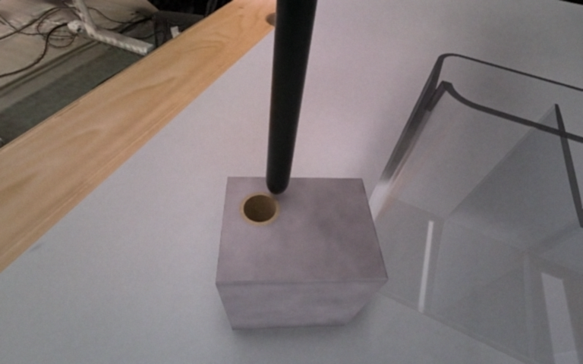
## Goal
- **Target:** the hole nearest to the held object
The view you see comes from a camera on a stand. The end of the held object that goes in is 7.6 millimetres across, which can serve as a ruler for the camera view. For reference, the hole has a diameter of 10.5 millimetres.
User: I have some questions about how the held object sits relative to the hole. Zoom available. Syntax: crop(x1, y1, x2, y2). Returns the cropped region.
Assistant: crop(190, 120, 320, 250)
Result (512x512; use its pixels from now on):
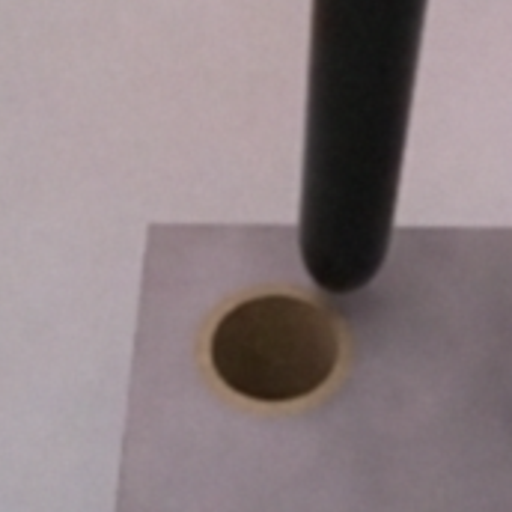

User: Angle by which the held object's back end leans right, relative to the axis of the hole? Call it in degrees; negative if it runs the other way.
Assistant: 1.5

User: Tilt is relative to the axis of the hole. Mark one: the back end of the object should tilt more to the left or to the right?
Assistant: left

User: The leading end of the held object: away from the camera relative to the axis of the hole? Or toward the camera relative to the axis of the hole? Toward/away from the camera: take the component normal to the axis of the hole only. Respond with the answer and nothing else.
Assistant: away

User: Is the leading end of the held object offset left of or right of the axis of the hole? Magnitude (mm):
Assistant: right, 5.2 mm

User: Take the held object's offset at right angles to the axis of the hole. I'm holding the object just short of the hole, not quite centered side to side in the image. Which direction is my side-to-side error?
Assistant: Rightward.

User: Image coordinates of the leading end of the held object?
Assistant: (339, 283)

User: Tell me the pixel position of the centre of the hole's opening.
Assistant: (275, 346)

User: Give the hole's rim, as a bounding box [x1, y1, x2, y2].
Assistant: [210, 294, 339, 402]

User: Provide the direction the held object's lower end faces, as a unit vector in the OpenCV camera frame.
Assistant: [-0.11, 0.65, 0.76]

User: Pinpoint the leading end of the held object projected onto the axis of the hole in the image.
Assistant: (274, 336)

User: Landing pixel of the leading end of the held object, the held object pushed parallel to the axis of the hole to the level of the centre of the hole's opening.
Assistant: (338, 293)
